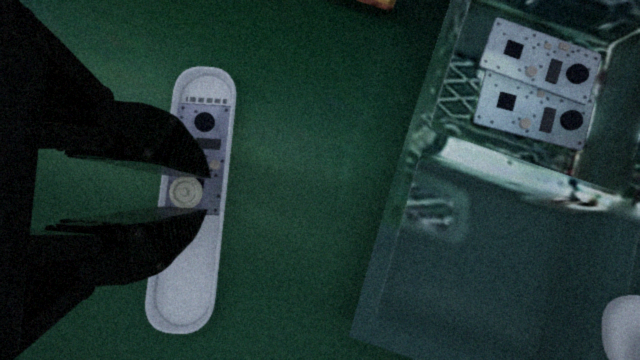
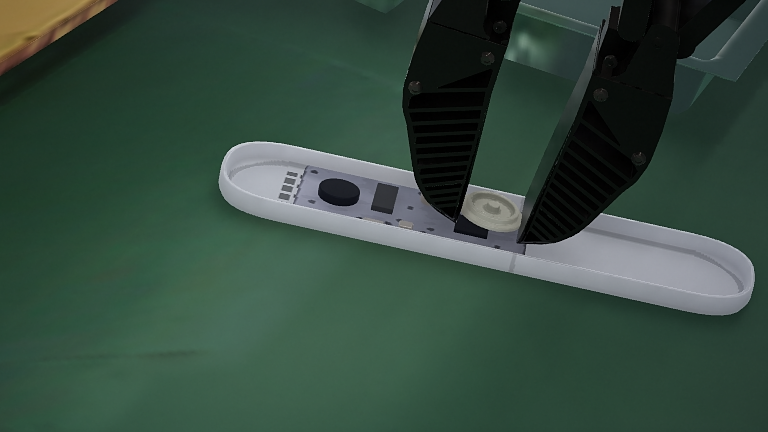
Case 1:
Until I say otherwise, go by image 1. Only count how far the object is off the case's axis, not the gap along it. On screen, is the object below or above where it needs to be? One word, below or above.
below
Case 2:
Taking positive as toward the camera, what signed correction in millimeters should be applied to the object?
+2.0 mm
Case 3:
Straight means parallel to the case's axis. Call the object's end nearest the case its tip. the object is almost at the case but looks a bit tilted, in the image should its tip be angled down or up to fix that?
its tip should be angled down.
